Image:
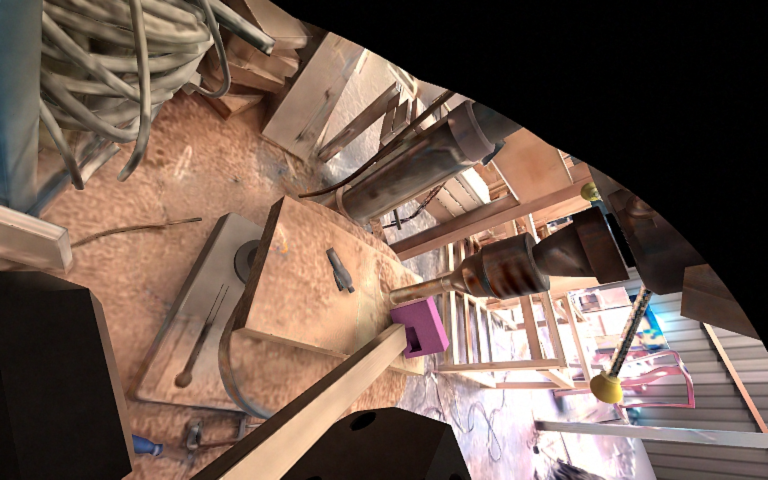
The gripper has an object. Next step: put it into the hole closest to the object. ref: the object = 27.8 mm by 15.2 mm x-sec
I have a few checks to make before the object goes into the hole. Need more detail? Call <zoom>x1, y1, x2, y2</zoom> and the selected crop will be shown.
<zoom>350, 280, 450, 380</zoom>
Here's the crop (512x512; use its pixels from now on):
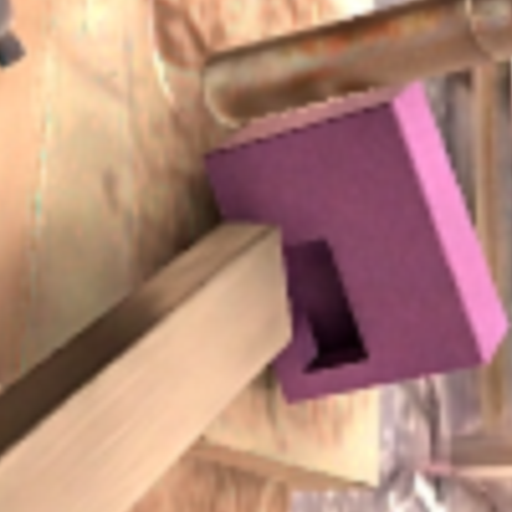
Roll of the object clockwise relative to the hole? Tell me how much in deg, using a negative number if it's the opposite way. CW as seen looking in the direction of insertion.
13
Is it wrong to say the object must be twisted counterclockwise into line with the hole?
No
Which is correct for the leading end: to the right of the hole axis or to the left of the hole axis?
Left
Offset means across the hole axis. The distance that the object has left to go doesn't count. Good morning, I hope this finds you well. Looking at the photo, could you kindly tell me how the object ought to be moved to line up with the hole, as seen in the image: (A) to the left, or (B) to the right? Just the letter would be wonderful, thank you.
B
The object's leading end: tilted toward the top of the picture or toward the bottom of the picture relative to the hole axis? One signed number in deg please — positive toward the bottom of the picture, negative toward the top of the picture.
0
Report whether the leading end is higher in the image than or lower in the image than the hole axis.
Higher
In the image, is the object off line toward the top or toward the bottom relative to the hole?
Toward the top
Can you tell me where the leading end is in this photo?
(257, 280)
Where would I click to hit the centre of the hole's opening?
(315, 305)
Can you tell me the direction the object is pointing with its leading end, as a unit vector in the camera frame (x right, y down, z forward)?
[0.43, -0.04, 0.90]
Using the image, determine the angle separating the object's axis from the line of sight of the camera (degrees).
30°
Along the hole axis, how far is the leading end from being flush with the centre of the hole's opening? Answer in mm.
Can't tell exactly at this size: about 0 to 34 mm. A closer look would help.
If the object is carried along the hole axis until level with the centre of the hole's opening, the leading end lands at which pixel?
(271, 267)
